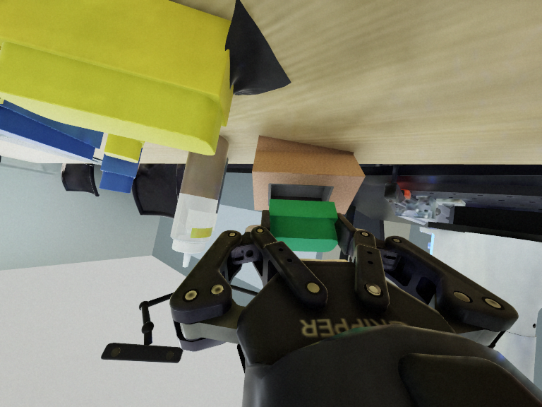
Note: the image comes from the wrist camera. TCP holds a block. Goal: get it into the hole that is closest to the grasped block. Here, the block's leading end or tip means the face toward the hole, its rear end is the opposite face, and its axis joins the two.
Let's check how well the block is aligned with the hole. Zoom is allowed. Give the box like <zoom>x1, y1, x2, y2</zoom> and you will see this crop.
<zoom>230, 150, 340, 260</zoom>
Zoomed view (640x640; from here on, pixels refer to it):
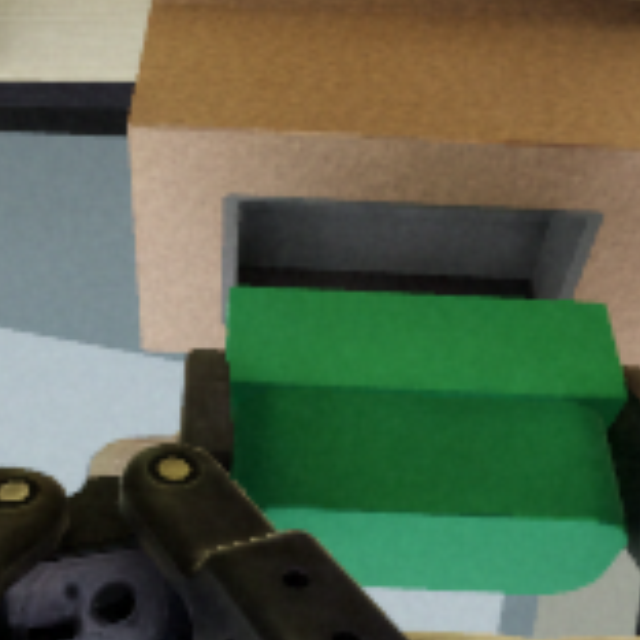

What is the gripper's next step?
Swing the block's rear end 6° toward the camera, pivoting on its leading end. Move the block 0.9 mm right and 4.2 mm away from the camera. Then guide it straight in.

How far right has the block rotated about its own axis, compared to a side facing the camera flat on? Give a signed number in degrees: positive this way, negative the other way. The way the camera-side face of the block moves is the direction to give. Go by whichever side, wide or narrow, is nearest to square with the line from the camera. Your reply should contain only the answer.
12
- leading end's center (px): (403, 348)
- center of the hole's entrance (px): (400, 272)
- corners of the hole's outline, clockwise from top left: (238, 200), (589, 216), (543, 336), (233, 321)
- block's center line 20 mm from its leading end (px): (411, 447)
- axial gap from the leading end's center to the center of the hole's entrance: 23.5 mm
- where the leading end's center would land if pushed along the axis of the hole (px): (394, 257)
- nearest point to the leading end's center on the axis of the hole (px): (409, 363)
